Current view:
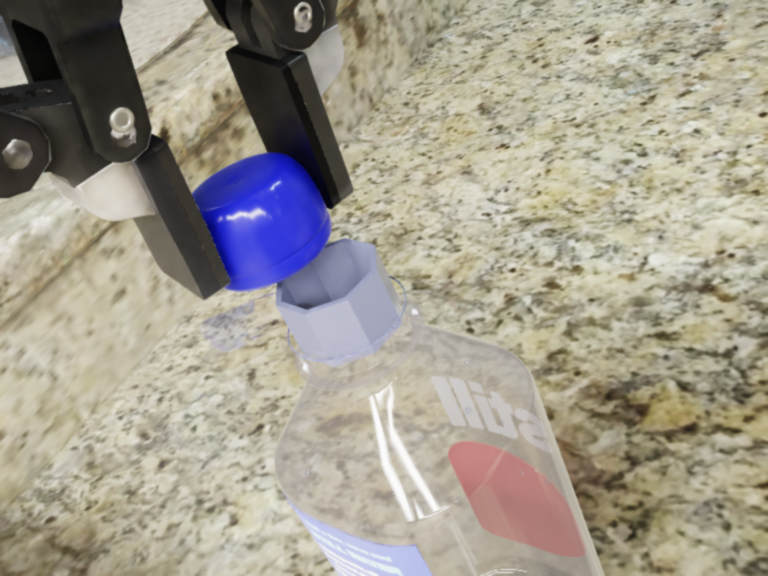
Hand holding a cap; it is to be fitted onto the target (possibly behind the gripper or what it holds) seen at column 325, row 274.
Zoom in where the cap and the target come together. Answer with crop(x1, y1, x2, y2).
crop(140, 90, 460, 410)
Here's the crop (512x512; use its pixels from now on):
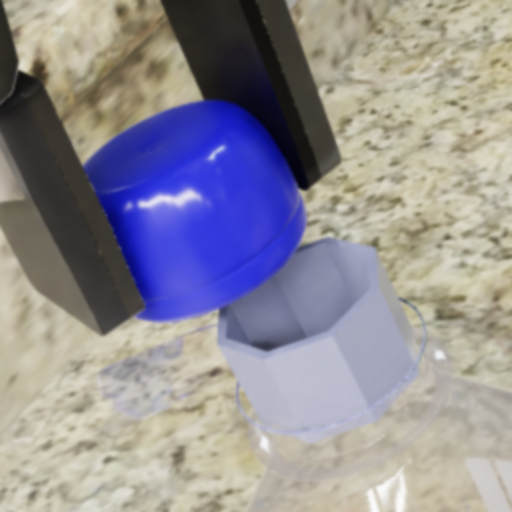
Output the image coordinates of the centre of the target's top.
[296, 294]
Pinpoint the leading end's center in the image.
[215, 261]
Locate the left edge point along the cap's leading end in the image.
[122, 310]
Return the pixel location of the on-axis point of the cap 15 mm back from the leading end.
[169, 177]
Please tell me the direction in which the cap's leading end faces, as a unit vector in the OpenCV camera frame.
[0.37, 0.78, 0.51]
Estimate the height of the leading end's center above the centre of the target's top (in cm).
0.40
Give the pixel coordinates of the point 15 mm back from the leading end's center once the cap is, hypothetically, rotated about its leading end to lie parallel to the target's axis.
[172, 180]
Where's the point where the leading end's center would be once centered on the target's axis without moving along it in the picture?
[286, 273]
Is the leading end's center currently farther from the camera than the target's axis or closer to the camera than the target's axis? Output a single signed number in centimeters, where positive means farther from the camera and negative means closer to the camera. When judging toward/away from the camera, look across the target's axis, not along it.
1.24
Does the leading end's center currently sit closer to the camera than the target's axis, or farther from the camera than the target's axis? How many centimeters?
1.24 cm farther
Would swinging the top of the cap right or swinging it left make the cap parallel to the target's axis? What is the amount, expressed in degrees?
0.5° right
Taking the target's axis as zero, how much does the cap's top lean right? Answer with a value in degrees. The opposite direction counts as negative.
-0.5
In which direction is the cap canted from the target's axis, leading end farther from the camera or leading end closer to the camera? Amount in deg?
4.5° closer
